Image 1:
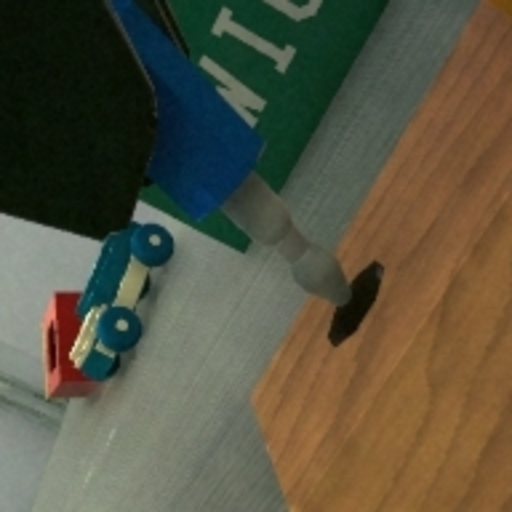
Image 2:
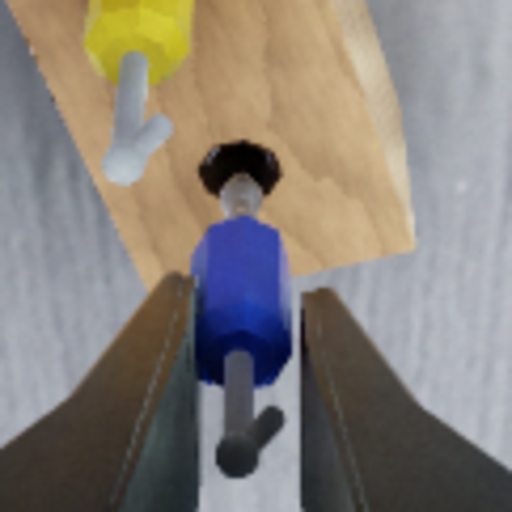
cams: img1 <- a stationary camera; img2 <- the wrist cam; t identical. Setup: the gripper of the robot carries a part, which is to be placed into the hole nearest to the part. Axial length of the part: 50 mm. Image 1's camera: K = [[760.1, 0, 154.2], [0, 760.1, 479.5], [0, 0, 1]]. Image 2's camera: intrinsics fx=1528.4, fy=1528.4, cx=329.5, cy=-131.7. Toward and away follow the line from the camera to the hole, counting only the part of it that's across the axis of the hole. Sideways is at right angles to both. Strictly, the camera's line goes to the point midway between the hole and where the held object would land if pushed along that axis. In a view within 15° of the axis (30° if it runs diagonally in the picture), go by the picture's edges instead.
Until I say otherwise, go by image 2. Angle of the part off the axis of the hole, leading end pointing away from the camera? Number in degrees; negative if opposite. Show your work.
Leading end at (241, 178)
30 mm back along its center line: (239, 330)
If it were straight, that would be at (238, 403)
The difference has a component of 62.4 px towards the camera
At about 7.24 px/mm, that's 62.4 / 7.24 = 8.6 mm
Its back end leans asin(8.6 / 30) = 17° that way, so its leading end points away from the camera
Answer: 17
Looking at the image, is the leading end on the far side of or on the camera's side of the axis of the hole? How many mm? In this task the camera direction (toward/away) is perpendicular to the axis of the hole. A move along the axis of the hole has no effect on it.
0.0 mm
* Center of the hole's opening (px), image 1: (354, 304)
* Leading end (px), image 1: (346, 300)
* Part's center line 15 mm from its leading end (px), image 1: (243, 197)
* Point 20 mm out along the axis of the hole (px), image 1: (179, 213)
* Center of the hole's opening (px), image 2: (240, 172)
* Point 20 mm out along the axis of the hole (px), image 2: (237, 312)
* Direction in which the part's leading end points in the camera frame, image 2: [-0.05, -0.27, 0.96]
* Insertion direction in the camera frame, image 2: [-0.04, -0.53, 0.84]
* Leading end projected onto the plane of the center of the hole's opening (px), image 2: (242, 172)
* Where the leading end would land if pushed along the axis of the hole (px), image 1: (355, 305)
